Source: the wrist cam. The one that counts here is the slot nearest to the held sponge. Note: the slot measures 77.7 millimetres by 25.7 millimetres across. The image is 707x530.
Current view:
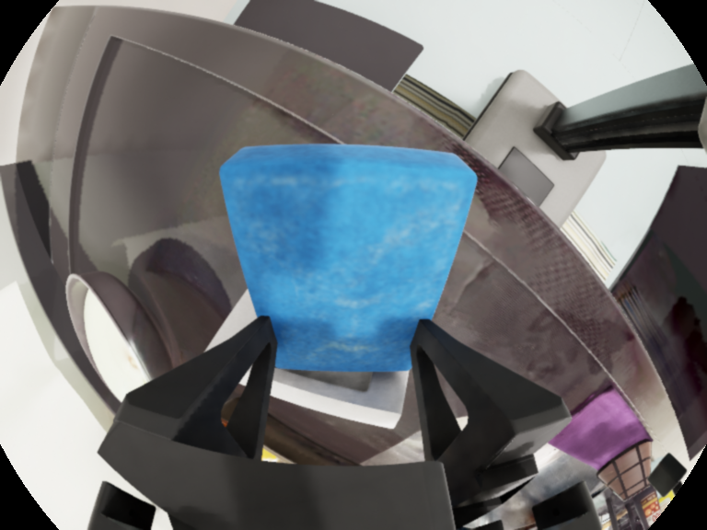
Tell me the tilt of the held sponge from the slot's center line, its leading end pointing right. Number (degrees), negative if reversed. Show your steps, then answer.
Leading end at (343,356)
50 mm back along its center line: (344,293)
If it were straight, that would be at (342,293)
The difference has a component of 2.3 px right
At about 2.44 px/mm, that's 2.3 / 2.44 = 0.9 mm
Its back end leans asin(0.9 / 50) = 1° that way, so its leading end points left
Answer: -1
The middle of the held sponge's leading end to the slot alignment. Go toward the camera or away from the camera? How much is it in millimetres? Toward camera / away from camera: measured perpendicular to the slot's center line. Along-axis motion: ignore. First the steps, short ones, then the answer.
Leading end at (343,356), slot at (306,356)
Gap along the axis ≈ 7.5 mm
Pushed straight in, it lands at (343,362)
Its miss has a component of 10.3 px toward the camera
Scale that way ≈ 1.49 px/mm
Offset = 10.3 / 1.49 = 6.9 mm
Answer: Away, 6.9 mm
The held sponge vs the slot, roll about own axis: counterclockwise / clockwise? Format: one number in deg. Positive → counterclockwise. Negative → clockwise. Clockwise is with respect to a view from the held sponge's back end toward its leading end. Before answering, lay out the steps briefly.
Across its leading end, its midline runs from (278,353) to (408,356)
Matched to the slot, that would run from (282,339) to (408,370)
So it's rolled about 15° counterclockwise
Answer: 15
